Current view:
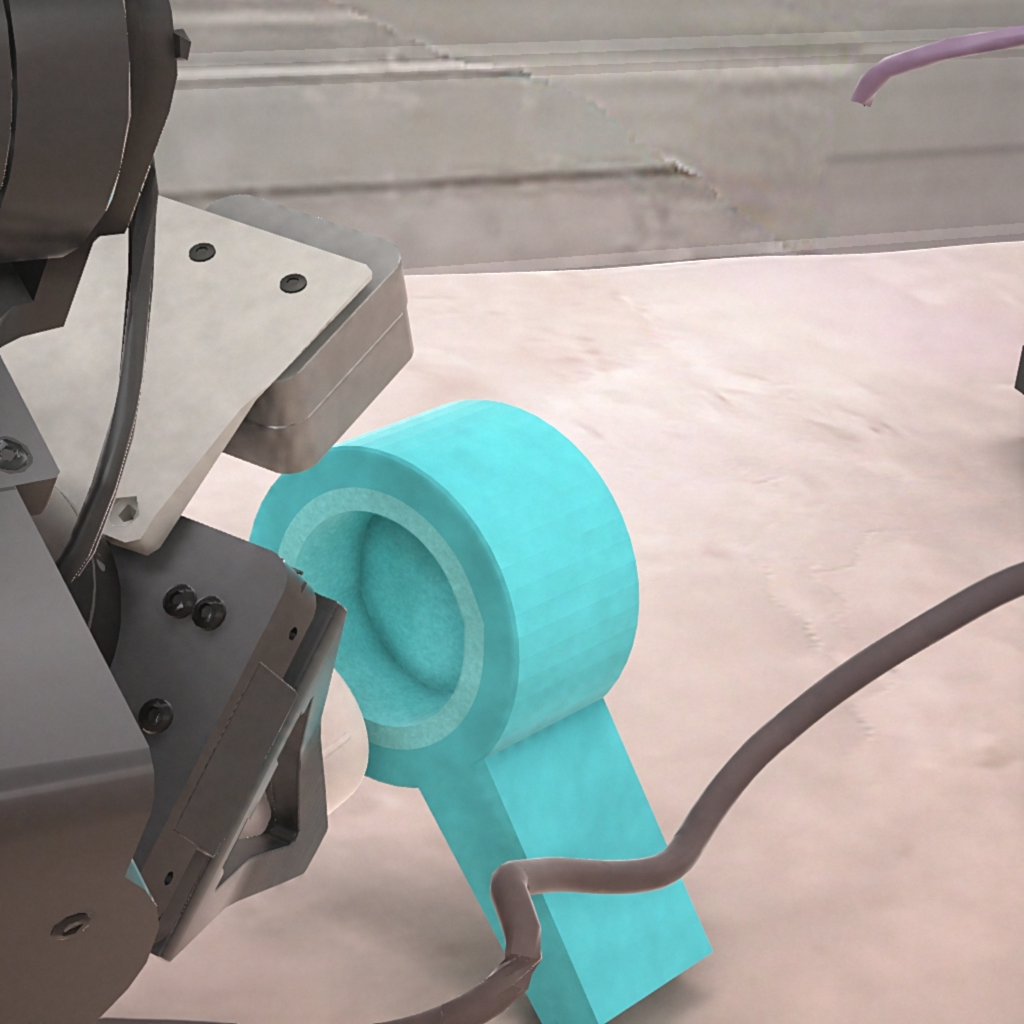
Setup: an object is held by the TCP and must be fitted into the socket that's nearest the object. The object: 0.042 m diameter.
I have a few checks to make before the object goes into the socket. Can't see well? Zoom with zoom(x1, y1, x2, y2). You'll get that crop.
zoom(10, 350, 620, 960)
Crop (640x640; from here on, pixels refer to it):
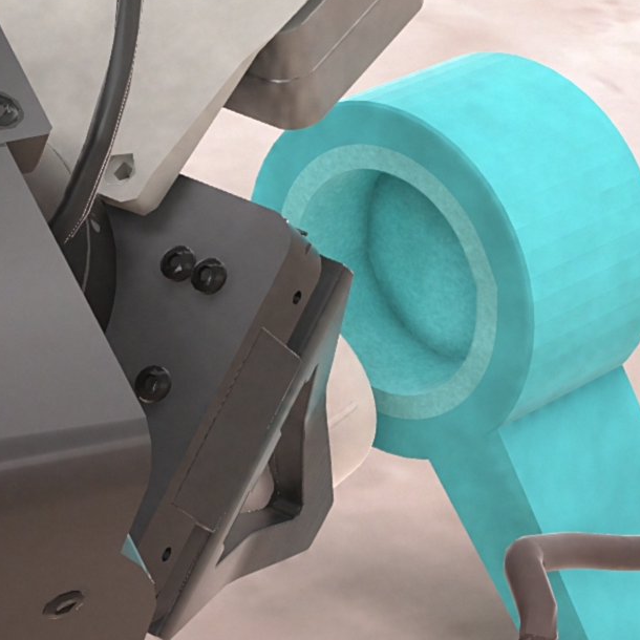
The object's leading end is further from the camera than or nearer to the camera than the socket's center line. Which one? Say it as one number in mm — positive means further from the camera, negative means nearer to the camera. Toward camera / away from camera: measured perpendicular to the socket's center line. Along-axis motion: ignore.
25.3
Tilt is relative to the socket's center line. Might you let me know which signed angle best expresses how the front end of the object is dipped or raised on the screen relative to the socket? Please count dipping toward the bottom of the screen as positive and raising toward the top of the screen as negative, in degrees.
-10°
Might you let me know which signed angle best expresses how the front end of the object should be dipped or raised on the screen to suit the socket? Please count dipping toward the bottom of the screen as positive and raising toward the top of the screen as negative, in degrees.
+10°
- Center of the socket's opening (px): [384, 282]
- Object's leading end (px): [291, 384]
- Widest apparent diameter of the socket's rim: 236 px
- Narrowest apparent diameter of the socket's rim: 167 px
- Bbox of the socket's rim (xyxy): [295, 169, 476, 394]
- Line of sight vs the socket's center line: 45°
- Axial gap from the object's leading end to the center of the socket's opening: 9.4 mm
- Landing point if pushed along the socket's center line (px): [323, 370]
